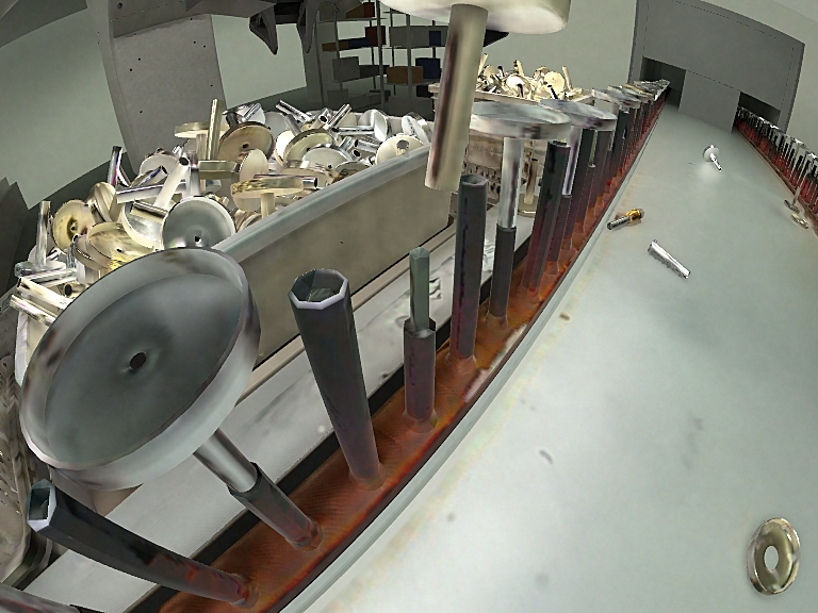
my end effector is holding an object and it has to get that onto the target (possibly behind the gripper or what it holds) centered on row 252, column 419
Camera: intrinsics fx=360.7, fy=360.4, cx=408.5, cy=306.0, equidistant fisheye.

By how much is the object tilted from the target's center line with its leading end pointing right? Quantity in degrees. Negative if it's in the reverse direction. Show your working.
Leading end at (441, 186)
50 mm back along its center line: (463, 52)
If it were straight, that would be at (442, 48)
The difference has a component of 22.5 px right
At about 3.08 px/mm, that's 22.5 / 3.08 = 7.3 mm
Its rear end leans asin(7.3 / 50) = 8° that way, so its leading end points left
=> -8
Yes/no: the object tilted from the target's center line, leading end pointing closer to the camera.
Yes
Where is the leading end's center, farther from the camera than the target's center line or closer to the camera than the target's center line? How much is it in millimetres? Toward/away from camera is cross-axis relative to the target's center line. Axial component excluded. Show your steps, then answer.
Leading end at (441, 186), target at (419, 252)
Gap along the axis ≈ 27.3 mm
Pushed straight on, it lands at (440, 248)
Its miss has a component of 4.1 px farther from the camera
Scale that way ≈ 1.38 px/mm
Offset = 4.1 / 1.38 = 3.0 mm
=> Farther, 3.0 mm
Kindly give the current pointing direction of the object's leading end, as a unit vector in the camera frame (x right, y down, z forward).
[-0.13, 0.83, 0.54]
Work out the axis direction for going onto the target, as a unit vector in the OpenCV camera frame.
[0.03, 0.73, 0.68]
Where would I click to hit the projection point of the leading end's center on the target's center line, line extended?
(418, 189)
